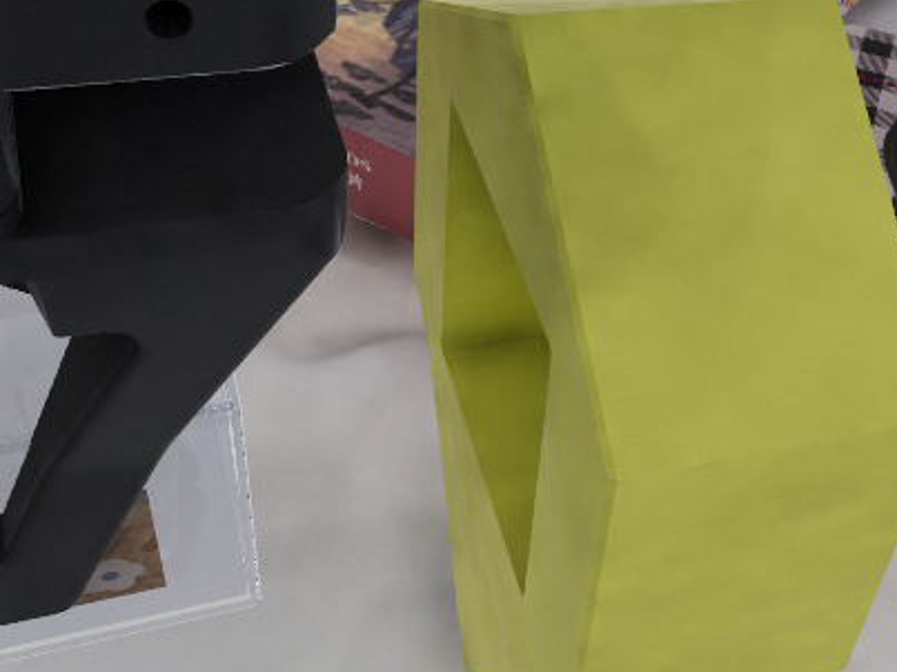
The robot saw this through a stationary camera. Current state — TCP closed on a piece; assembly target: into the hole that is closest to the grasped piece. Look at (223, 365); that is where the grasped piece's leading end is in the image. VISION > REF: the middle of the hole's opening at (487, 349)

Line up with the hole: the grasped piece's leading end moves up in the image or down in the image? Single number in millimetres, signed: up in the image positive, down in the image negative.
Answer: -2.7

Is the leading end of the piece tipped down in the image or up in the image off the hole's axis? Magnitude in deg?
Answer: 1° up

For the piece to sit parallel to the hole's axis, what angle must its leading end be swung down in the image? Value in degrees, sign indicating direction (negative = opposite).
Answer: 1

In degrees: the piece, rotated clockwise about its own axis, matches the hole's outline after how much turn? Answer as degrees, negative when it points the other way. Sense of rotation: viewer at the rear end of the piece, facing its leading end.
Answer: -7

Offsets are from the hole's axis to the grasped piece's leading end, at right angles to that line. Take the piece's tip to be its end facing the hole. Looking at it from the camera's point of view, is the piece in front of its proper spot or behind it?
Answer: behind
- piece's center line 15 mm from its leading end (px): (87, 387)
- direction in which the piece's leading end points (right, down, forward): [0.92, -0.16, 0.37]
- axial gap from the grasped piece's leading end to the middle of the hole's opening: 30.5 mm
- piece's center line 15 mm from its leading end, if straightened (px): (87, 384)
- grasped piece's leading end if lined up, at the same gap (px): (228, 387)
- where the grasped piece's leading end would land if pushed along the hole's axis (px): (473, 329)
